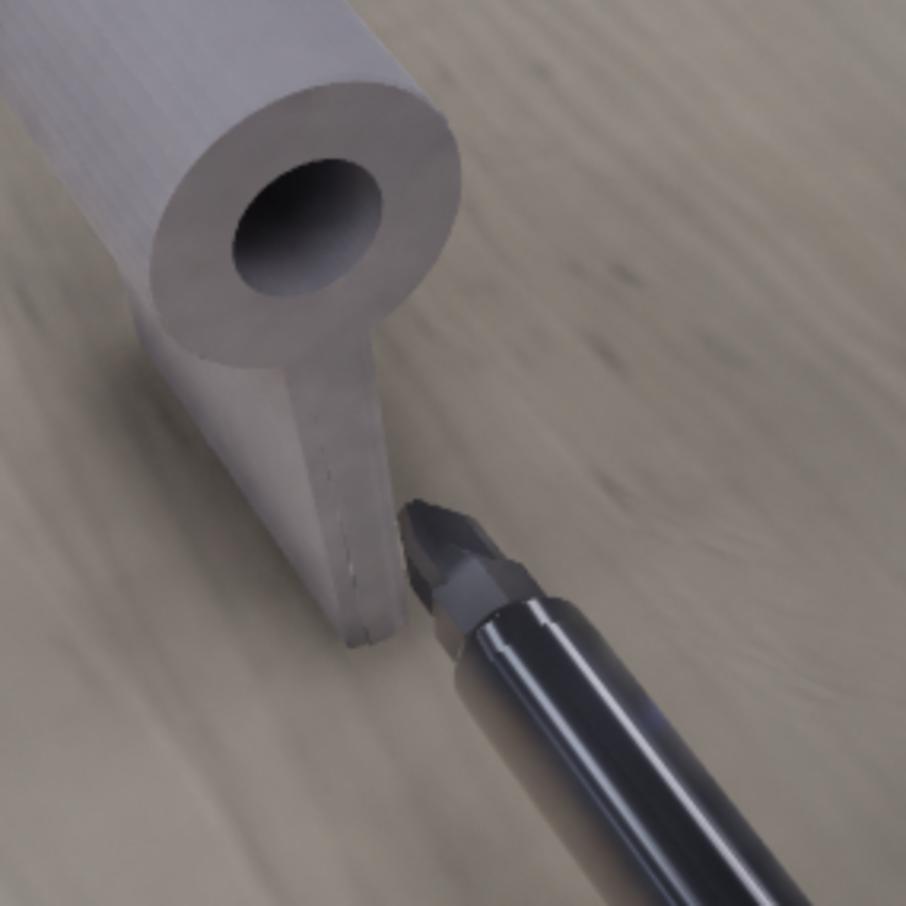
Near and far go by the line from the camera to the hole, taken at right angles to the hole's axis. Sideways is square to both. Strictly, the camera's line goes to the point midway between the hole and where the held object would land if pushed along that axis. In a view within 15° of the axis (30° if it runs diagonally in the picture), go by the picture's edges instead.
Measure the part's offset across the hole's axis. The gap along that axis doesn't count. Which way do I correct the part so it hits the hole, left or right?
right
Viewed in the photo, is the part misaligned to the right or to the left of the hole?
Left
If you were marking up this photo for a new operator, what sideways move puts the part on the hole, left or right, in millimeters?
Right, 6.3 mm
